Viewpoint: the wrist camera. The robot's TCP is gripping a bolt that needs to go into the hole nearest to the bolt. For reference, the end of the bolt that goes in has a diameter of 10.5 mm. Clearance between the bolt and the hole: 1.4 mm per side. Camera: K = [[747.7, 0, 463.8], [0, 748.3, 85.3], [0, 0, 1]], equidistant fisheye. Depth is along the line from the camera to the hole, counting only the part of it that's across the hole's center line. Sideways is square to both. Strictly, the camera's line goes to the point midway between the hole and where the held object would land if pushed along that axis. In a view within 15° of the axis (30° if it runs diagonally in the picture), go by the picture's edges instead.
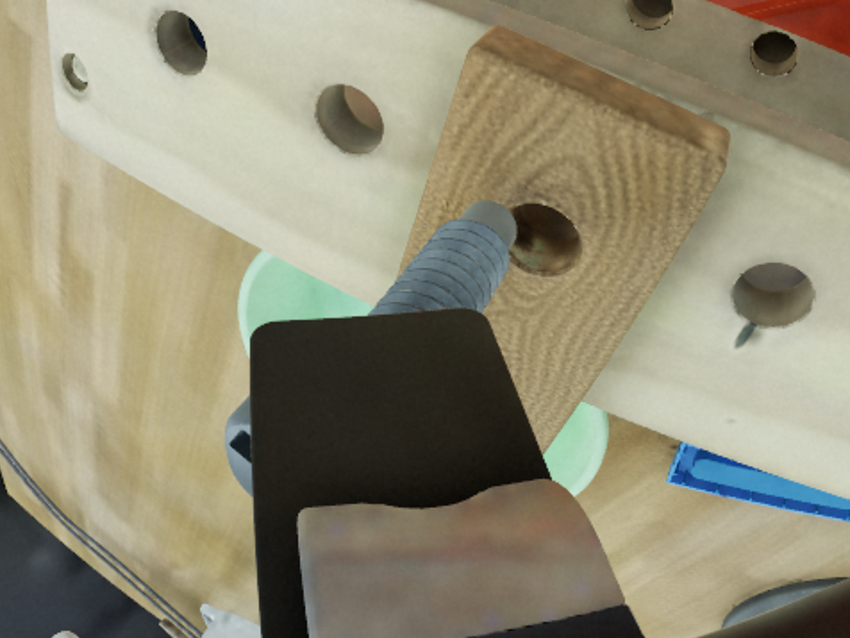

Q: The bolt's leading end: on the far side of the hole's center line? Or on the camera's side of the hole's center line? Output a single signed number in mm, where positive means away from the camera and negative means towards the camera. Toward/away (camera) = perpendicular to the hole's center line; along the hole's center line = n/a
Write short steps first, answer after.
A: Leading end at [491, 224], hole at [538, 240]
Gap along the axis ≈ 7.6 mm
Pushed straight in, it lands at [508, 196]
Its miss has a component of 23.0 px towards the camera
Scale that way ≈ 5.03 px/mm
Offset = 23.0 / 5.03 = 4.6 mm
So: -4.6
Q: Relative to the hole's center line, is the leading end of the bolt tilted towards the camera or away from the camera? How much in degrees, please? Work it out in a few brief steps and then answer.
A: If it were straight, the bolt would be seen about 40° from end-on
It's seen about 37° from end-on
Its back end leans 40 - 37 = 3° towards the camera, so its leading end points away from the camera
So: Away, 3°
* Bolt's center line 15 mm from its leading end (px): [451, 281]
